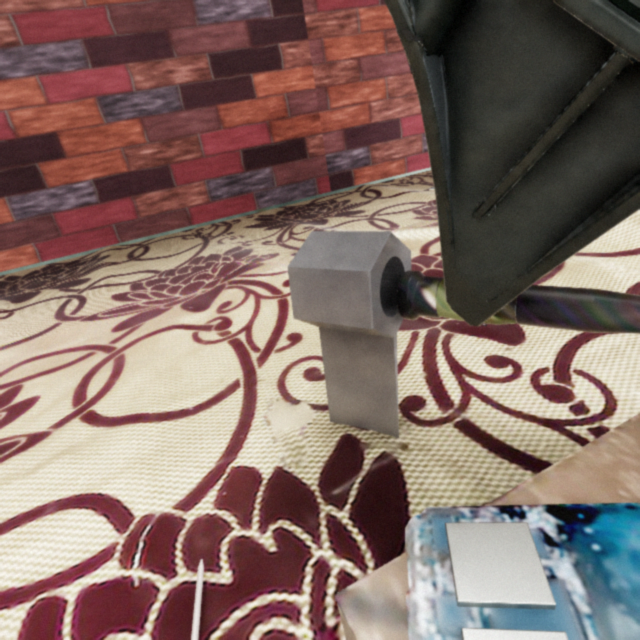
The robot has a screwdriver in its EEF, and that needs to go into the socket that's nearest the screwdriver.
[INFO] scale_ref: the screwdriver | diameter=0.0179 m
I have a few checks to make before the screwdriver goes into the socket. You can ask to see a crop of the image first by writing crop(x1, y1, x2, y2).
crop(320, 170, 620, 470)
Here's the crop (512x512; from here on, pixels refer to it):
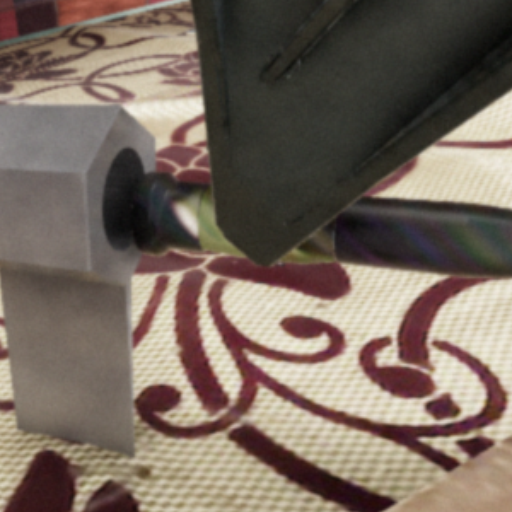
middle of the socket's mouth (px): (125, 199)
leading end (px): (146, 212)
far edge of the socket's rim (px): (145, 201)
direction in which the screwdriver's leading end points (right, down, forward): [-0.83, -0.11, 0.54]
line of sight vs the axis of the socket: 66.1°
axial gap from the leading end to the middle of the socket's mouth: 0.22 cm
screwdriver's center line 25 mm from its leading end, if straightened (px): (267, 222)
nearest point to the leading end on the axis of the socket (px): (135, 200)
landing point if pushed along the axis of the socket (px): (137, 211)
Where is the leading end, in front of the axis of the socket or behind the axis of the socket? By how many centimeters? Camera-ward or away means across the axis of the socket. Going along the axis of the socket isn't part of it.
0.68 cm behind
